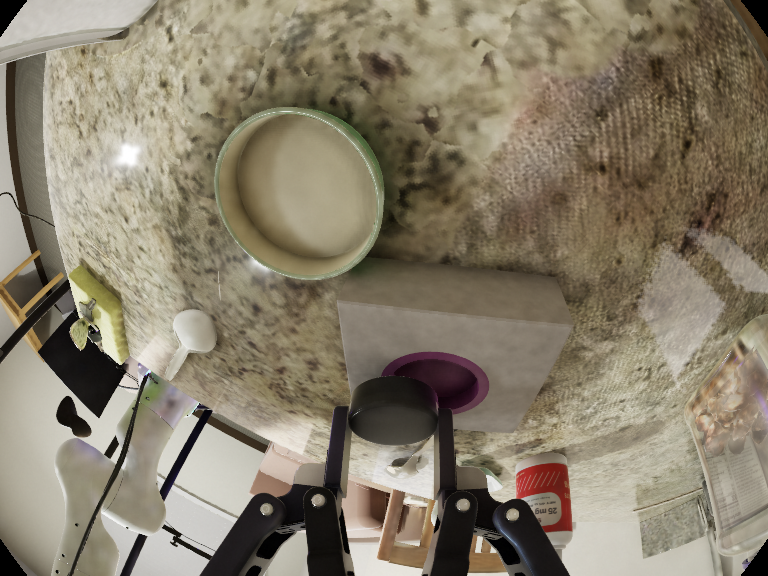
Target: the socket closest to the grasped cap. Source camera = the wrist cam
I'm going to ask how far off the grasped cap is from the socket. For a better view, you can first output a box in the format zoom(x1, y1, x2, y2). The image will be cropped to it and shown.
zoom(230, 250, 530, 550)
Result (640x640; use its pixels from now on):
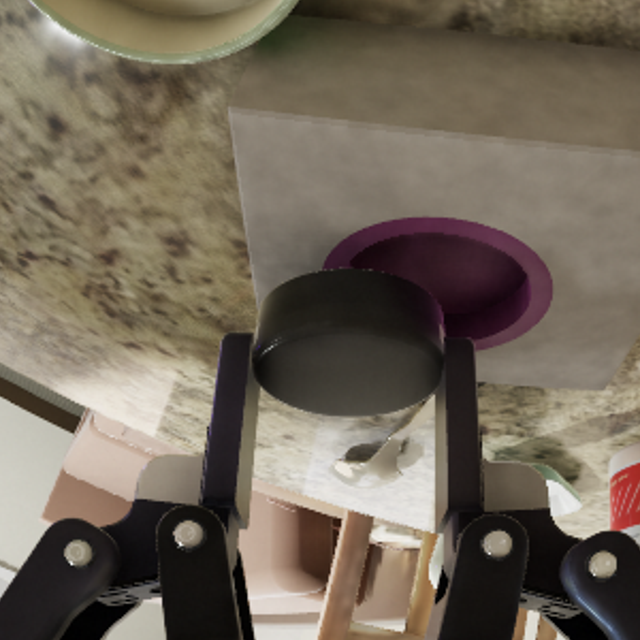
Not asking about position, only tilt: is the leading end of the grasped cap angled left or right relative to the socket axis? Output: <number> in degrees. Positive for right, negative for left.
-8.4
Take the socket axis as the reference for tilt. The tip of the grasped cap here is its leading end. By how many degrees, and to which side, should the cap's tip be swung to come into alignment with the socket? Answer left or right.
8.4 degrees, right
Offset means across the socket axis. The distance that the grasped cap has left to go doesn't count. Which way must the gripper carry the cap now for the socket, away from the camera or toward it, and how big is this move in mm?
Toward the camera, 3.7 mm.
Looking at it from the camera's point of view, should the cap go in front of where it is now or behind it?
front
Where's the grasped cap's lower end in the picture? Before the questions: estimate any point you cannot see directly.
[350, 322]
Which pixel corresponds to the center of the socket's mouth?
[436, 294]
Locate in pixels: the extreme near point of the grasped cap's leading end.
[354, 266]
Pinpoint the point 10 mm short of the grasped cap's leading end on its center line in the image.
[349, 362]
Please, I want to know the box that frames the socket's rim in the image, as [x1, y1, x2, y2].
[342, 233, 531, 343]
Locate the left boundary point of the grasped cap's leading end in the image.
[258, 318]
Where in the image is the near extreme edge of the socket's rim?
[449, 234]
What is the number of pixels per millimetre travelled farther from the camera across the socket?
2.7
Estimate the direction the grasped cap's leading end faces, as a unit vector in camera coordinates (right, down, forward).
[0.04, -0.59, 0.81]
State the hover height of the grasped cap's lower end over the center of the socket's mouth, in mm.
8.1 mm
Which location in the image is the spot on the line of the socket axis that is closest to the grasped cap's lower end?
[432, 324]
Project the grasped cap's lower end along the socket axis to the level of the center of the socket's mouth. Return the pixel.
[356, 293]
